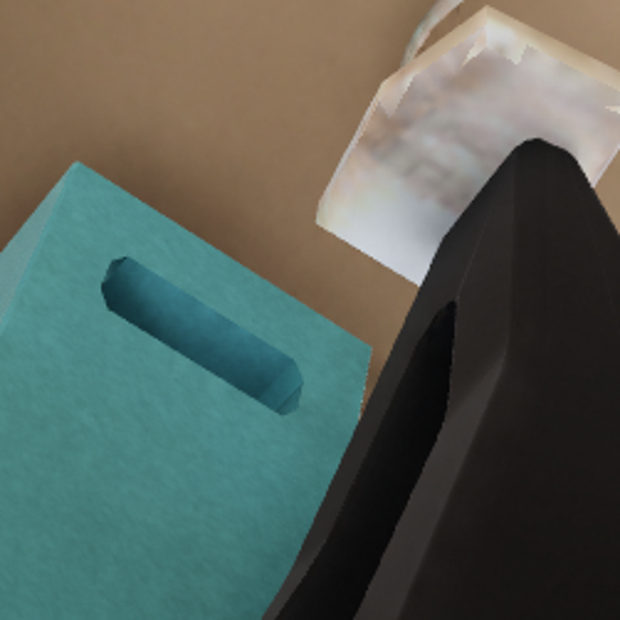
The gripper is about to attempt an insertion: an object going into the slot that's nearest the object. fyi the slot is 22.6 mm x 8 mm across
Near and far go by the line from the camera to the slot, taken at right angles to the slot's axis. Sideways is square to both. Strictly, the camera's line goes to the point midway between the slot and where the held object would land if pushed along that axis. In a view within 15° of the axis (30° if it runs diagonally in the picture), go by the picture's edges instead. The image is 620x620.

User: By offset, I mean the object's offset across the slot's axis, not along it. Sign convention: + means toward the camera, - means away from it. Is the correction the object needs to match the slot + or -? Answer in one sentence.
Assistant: The correction is -.
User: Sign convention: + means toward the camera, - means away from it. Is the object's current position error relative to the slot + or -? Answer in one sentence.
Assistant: The error is +.
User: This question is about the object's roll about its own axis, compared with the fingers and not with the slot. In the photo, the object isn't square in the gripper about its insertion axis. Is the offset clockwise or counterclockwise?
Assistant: Clockwise
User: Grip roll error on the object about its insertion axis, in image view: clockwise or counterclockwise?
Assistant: clockwise
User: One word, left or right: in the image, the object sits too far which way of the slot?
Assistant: right
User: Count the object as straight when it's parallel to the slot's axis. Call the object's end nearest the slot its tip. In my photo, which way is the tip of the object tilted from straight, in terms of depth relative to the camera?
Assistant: Away from the camera
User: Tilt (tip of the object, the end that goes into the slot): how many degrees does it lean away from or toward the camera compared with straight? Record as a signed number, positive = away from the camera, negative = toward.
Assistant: 2.6°
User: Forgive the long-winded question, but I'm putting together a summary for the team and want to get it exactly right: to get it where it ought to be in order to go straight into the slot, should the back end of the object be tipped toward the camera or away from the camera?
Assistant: Away
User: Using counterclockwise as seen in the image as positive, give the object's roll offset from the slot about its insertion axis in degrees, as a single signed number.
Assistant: 3.6
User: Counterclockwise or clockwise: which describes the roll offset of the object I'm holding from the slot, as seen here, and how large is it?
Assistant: Counterclockwise, 3.6°.
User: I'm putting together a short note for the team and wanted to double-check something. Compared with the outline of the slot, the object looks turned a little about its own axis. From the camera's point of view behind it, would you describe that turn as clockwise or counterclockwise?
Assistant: Counterclockwise
